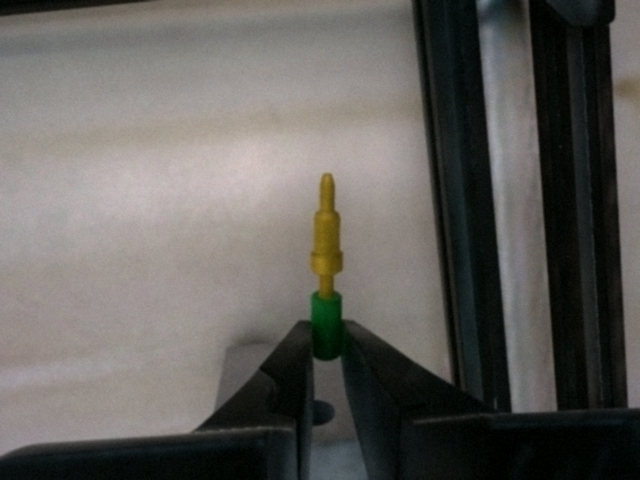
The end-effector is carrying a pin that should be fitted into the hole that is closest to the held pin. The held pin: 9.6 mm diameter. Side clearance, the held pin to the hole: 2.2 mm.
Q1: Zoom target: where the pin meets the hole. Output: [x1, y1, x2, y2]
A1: [250, 250, 470, 470]
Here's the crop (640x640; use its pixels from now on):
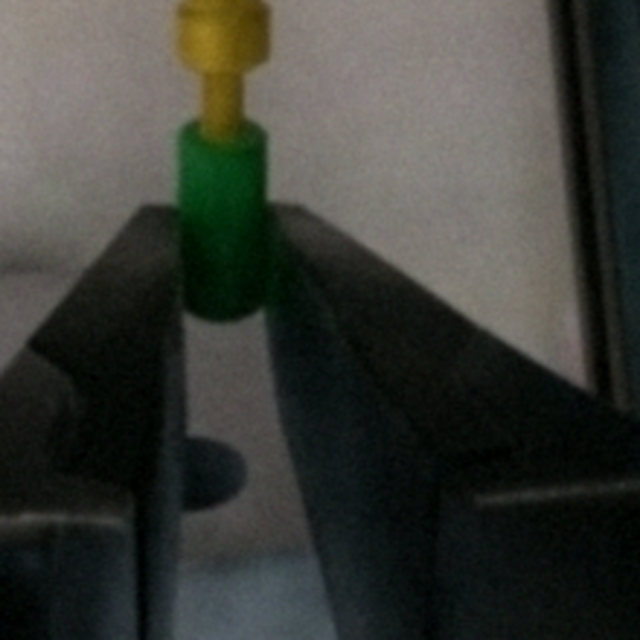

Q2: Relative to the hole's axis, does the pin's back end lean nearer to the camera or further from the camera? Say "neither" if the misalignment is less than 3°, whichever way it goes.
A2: Nearer

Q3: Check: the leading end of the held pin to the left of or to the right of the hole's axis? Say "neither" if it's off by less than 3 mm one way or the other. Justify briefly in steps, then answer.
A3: Leading end at [220, 299], hole at [184, 471]
Gap along the axis ≈ 17.6 mm
Pushed straight in, it lands at [222, 453]
Its miss has a component of 38.6 px to the right
Scale that way ≈ 9.21 px/mm
Offset = 38.6 / 9.21 = 4.2 mm
Answer: Right

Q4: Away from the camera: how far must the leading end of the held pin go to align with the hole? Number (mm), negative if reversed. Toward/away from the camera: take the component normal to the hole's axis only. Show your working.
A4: Leading end at [220, 299], hole at [184, 471]
Gap along the axis ≈ 17.6 mm
Pushed straight in, it lands at [222, 453]
Its miss has a component of 17.5 px further from the camera
Scale that way ≈ 5.33 px/mm
Offset = 17.5 / 5.33 = 3.3 mm
Answer: -3.3
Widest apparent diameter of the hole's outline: 130 px
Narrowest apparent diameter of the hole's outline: 77 px
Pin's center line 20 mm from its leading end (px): [222, 131]
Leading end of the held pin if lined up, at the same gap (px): [181, 312]
